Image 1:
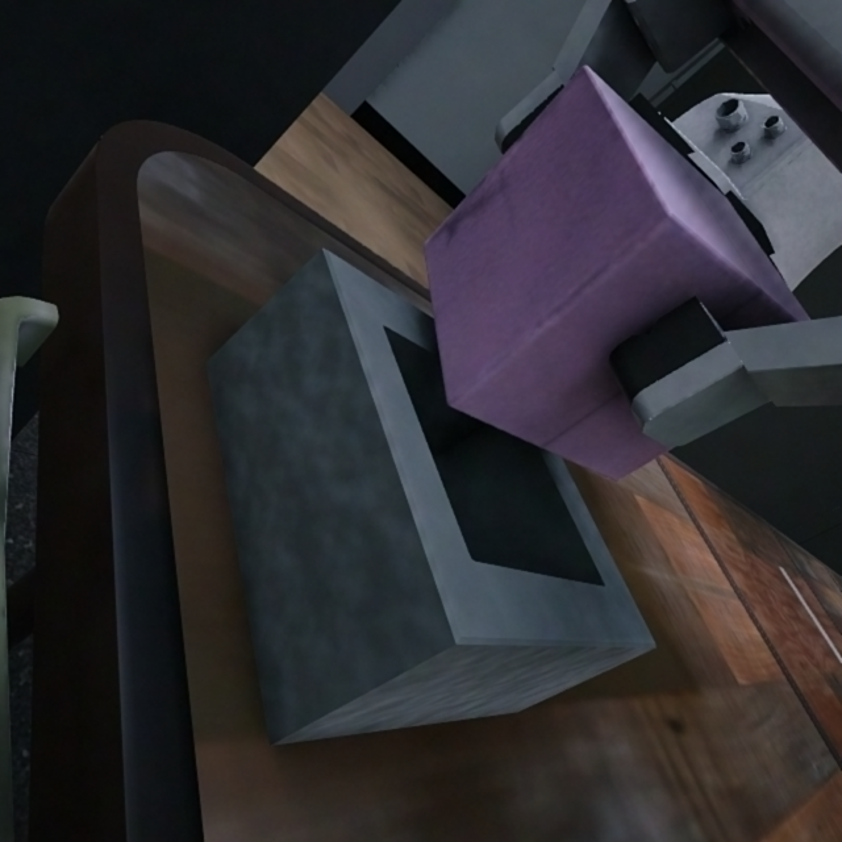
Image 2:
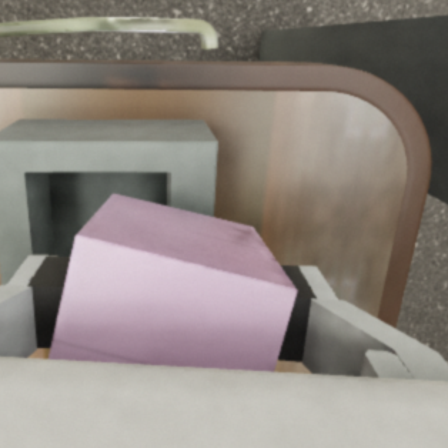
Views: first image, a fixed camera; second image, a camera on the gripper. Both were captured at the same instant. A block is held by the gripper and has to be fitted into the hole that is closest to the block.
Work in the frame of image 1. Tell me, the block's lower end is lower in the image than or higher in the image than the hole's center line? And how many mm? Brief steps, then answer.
Leading end at (517,362), hole at (498,461)
Gap along the axis ≈ 9.8 mm
Pushed straight in, it lands at (484,386)
Its miss has a component of 68.6 px toward the top of the picture
Scale that way ≈ 4.61 px/mm
Offset = 68.6 / 4.61 = 14.9 mm
=> Higher, 14.9 mm
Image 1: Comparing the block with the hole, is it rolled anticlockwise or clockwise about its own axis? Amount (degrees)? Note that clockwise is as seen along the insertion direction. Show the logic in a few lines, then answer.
Across its leading end, its midline runs from (432,316) to (589,400)
Matched to the hole, that would run from (437,335) to (582,383)
So it's rolled about 13° clockwise
=> Clockwise, 13 degrees
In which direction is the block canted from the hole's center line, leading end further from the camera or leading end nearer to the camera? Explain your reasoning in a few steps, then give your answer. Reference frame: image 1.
If it were straight, the block would be seen about 76° from end-on
It's seen about 64° from end-on
Its rear end leans 76 - 64 = 12° nearer to the camera, so its leading end points further from the camera
=> Further
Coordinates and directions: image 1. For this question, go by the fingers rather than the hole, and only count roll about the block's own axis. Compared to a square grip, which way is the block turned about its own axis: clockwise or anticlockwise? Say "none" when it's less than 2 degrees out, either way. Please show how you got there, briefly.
Across its leading end, its midline runs from (432,316) to (589,400)
Square in the fingers, that would run from (436,334) to (582,384)
So it's rolled about 12° clockwise
=> Clockwise
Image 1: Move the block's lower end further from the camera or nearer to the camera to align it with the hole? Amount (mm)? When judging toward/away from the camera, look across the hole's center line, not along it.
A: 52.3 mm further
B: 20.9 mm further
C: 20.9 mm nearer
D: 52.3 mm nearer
C
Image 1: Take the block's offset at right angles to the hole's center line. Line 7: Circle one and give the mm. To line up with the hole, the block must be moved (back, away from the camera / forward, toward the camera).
Forward, toward the camera, 20.9 mm
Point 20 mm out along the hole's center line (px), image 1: (581,405)
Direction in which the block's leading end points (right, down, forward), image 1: [-0.61, 0.54, 0.58]
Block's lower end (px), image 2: (166,277)
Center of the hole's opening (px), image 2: (100,238)
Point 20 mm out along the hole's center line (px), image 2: (92,269)
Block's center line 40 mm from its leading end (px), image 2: (162,343)
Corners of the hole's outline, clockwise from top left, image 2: (23,171), (171,171), (168,297), (36,297)
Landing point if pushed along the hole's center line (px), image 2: (165,262)
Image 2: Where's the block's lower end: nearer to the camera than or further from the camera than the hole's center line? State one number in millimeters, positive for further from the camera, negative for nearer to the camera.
7.9
